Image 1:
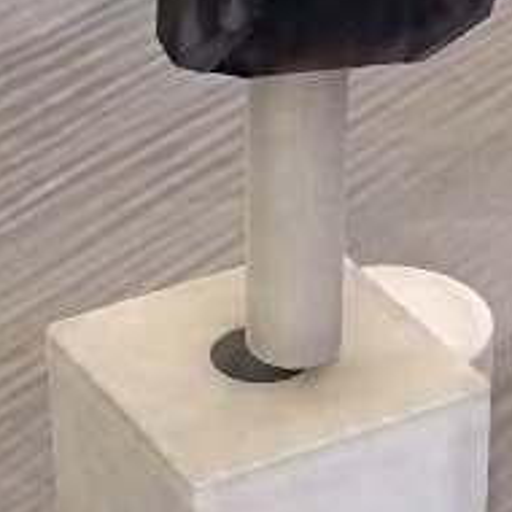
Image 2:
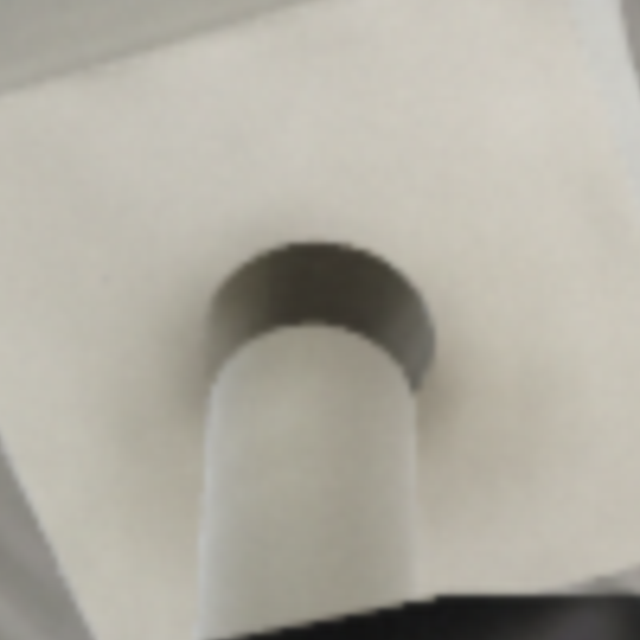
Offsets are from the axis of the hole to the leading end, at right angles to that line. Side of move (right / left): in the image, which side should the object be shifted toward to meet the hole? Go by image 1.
Left
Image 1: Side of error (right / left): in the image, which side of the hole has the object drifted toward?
Right
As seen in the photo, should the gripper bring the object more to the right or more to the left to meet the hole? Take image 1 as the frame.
It should bring it more to the left.
